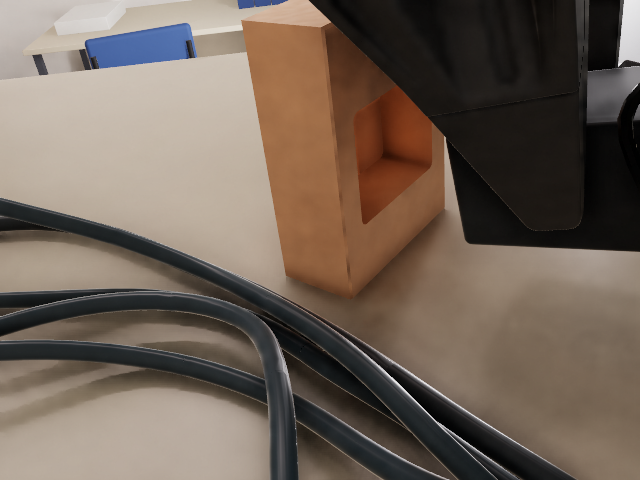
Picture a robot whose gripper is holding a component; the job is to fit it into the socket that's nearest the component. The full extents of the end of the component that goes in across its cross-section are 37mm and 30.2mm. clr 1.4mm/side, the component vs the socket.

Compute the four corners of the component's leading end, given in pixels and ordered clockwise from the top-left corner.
(492, 79), (507, 179), (463, 246), (441, 135)
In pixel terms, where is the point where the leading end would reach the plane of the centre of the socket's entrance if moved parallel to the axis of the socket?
(396, 144)
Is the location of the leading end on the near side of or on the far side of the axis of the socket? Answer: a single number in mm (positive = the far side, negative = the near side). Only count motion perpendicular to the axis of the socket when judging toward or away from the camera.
0
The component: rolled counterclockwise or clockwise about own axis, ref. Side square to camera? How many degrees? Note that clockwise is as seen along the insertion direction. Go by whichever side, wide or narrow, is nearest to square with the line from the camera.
counterclockwise, 25°
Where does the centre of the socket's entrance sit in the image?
(397, 143)
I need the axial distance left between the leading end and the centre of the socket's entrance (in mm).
24 mm
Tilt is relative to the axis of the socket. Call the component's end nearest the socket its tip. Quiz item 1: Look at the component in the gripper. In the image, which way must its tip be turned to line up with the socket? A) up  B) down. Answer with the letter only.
A
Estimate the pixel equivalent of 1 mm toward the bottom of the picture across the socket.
3.6
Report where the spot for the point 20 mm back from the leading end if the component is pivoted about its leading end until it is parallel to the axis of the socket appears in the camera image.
(555, 175)
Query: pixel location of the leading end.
(478, 160)
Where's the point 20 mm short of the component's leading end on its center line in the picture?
(558, 157)
